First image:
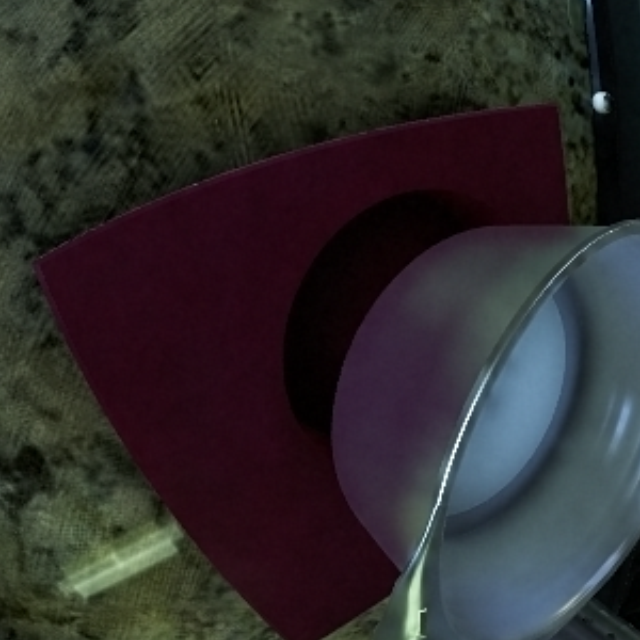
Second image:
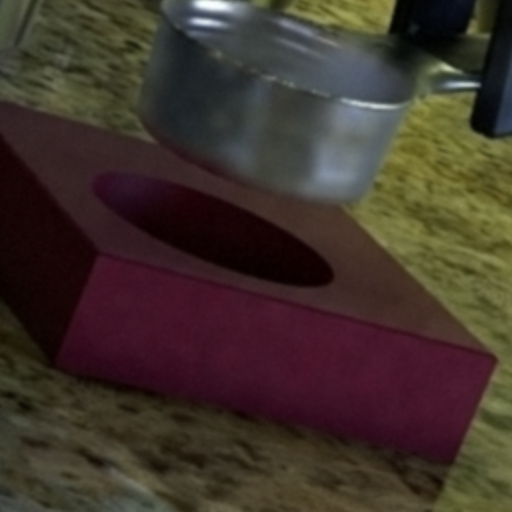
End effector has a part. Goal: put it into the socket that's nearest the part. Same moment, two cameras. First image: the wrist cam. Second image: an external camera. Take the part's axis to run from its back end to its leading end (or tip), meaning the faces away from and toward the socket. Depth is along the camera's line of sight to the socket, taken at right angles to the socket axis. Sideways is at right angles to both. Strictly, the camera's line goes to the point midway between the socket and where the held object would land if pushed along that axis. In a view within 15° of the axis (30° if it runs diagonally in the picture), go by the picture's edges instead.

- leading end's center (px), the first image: [480, 396]
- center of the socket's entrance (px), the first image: [430, 343]
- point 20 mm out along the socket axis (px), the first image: [502, 381]
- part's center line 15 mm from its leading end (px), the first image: [552, 431]
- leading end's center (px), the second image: [250, 155]
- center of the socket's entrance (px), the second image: [212, 228]
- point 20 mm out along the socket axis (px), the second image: [246, 146]
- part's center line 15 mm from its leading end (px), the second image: [273, 93]
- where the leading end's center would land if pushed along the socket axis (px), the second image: [221, 227]
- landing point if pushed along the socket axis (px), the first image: [419, 361]
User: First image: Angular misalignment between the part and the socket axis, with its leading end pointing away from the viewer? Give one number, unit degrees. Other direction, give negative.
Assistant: -0.8
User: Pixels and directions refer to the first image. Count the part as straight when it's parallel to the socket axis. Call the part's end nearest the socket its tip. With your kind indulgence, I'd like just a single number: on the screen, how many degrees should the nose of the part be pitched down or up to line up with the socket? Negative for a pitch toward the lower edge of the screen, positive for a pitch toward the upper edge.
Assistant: +3.6°
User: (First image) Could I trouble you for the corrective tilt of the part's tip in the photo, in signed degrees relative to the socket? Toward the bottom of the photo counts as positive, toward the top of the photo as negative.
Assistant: -3.6°
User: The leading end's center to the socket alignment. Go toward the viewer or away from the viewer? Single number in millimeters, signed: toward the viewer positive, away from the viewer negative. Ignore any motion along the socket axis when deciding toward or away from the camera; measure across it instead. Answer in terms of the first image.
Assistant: -0.2
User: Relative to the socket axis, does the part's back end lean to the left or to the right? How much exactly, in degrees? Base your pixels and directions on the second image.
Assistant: 2.1° left
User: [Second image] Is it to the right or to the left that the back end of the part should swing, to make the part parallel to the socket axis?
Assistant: right
